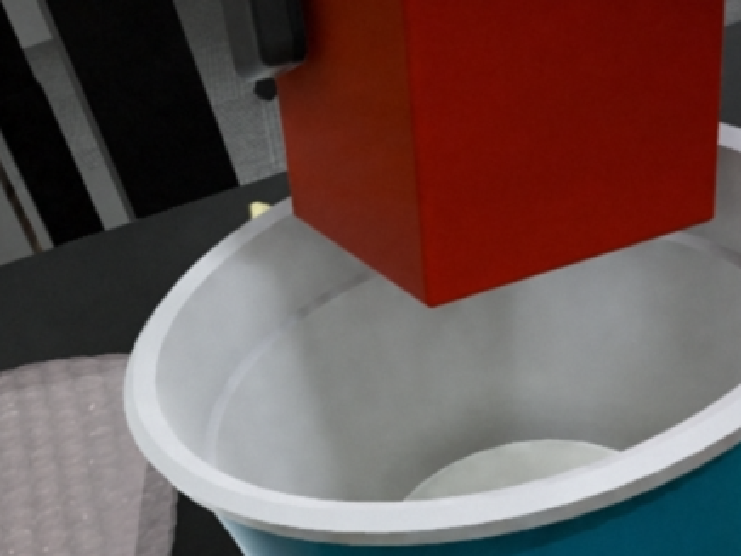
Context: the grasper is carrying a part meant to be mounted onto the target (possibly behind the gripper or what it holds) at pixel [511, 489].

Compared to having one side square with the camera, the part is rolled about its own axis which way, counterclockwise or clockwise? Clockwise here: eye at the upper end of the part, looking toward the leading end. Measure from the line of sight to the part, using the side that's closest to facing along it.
Counterclockwise

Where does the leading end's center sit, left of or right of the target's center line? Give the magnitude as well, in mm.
Right, 6.0 mm

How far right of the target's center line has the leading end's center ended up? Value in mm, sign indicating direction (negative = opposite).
6.0

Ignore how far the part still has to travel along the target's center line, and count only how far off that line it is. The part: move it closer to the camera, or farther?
Closer

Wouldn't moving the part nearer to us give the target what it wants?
Yes

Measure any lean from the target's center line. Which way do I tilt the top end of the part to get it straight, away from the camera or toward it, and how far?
Toward the camera, 5.4 degrees
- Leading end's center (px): (487, 219)
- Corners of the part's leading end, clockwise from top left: (292, 217), (532, 148), (717, 221), (429, 312)
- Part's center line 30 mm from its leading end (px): (477, 9)
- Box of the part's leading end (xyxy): [292, 148, 717, 312]
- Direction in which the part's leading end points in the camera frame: [0.16, 0.86, 0.48]
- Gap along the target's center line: 42.9 mm
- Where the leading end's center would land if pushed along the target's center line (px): (540, 445)
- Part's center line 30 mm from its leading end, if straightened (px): (442, 23)
